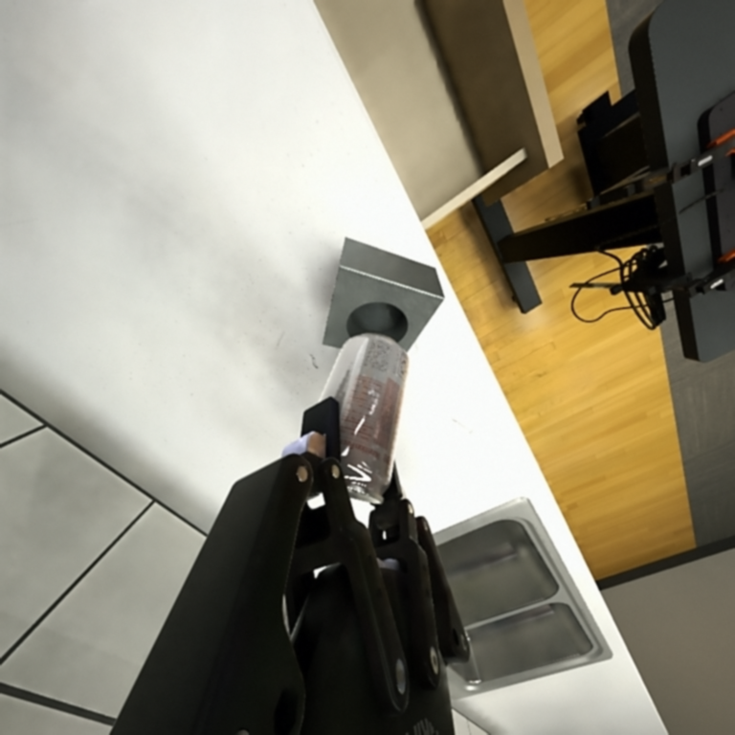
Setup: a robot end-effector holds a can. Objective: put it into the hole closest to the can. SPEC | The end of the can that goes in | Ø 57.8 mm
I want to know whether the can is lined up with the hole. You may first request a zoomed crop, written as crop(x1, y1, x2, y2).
crop(230, 220, 470, 460)
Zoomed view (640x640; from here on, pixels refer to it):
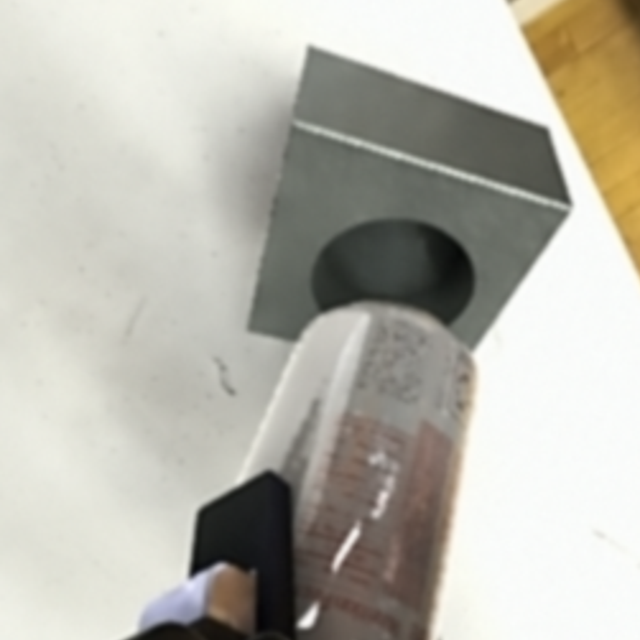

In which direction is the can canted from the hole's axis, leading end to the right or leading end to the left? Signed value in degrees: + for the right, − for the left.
13

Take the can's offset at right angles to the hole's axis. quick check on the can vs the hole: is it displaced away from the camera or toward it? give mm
toward the camera, 5 mm

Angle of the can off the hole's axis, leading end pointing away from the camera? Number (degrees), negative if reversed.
-1
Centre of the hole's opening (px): (392, 287)
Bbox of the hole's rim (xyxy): [310, 218, 474, 342]
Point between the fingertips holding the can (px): (326, 541)
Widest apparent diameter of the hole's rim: 164 px
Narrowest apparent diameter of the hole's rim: 124 px
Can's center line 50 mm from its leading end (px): (351, 493)
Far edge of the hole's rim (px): (392, 342)
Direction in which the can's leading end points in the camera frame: [0.25, -0.79, 0.57]
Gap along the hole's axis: 36 mm
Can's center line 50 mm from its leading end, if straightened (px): (393, 496)
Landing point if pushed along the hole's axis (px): (393, 277)
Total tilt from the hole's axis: 13°
